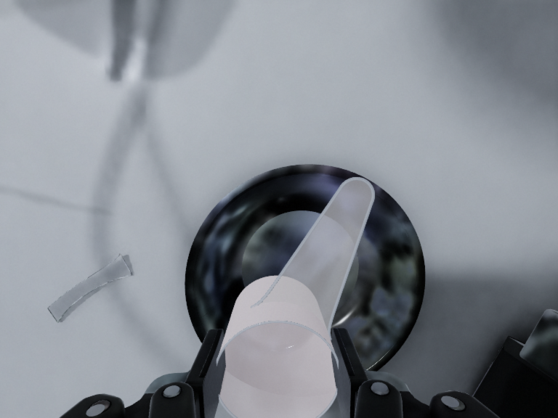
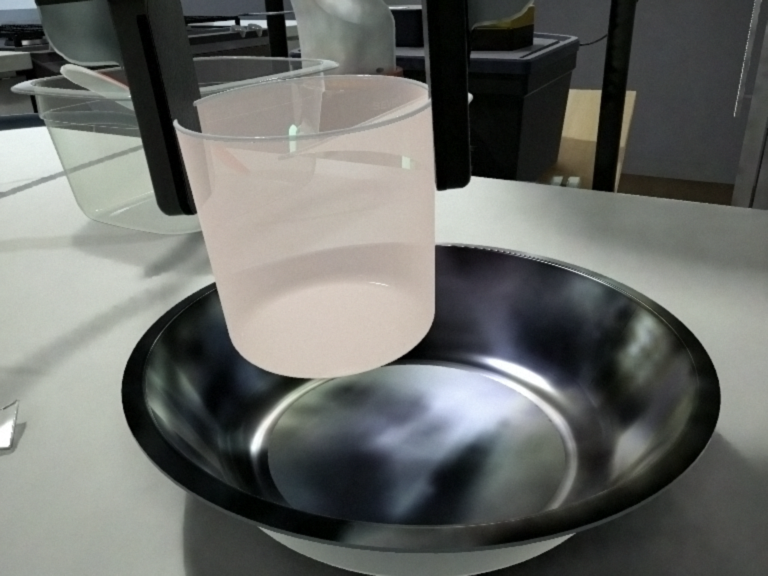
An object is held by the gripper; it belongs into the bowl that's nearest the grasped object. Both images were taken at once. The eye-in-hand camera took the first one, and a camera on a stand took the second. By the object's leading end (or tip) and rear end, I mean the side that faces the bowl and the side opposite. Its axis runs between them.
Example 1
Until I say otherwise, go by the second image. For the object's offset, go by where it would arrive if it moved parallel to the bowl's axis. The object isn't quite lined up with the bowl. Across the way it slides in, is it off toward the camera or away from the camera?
toward
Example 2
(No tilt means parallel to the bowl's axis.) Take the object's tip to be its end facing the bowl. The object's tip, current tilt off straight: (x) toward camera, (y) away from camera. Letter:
y
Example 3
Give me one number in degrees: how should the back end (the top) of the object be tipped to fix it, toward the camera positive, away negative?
-4°
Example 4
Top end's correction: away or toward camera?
away
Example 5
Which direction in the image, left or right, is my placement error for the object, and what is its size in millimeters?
Left, 18.3 mm
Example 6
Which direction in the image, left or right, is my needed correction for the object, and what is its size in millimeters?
Right, 18.3 mm
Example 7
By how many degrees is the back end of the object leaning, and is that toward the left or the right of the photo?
3°, toward the left.
